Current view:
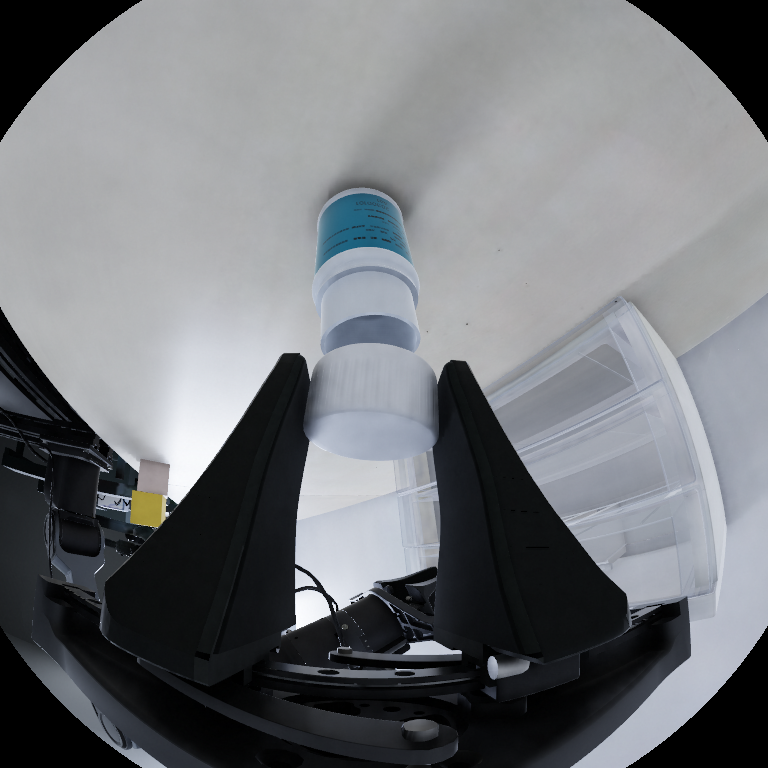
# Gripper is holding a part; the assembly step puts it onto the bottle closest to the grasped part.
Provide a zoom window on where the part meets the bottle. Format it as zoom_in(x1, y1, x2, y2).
zoom_in(270, 270, 470, 470)
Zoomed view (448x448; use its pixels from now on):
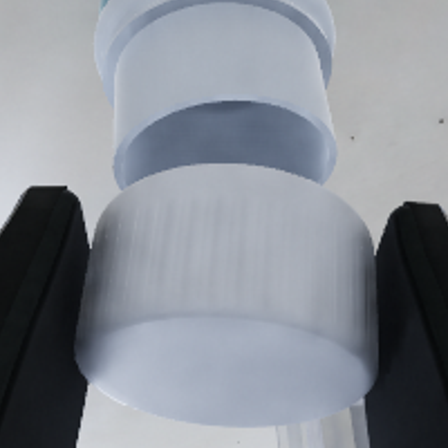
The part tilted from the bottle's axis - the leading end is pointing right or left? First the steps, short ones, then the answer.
Leading end at (233, 251)
10 mm back along its center line: (228, 320)
If it were straight, that would be at (240, 323)
The difference has a component of 11.5 px left
At about 8.23 px/mm, that's 11.5 / 8.23 = 1.4 mm
Its rear end leans asin(1.4 / 10) = 8° that way, so its leading end points right
Final answer: right
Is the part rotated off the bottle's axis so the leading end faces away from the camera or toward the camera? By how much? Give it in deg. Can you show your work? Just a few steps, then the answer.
If it were straight, the part would be seen about 62° from end-on
It's seen about 57° from end-on
Its rear end leans 62 - 57 = 5° toward the camera, so its leading end points away from the camera
Final answer: away, 5°
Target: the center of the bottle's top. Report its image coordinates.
(225, 167)
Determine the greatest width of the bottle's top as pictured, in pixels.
225 px
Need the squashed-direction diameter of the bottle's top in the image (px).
129 px
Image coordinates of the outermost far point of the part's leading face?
(238, 315)
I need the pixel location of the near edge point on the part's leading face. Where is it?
(227, 160)
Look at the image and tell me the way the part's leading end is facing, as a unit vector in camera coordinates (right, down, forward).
[0.04, -0.84, 0.54]
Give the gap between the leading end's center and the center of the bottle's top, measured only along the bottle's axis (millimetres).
12.8 mm
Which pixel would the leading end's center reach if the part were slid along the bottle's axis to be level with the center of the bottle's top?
(226, 169)
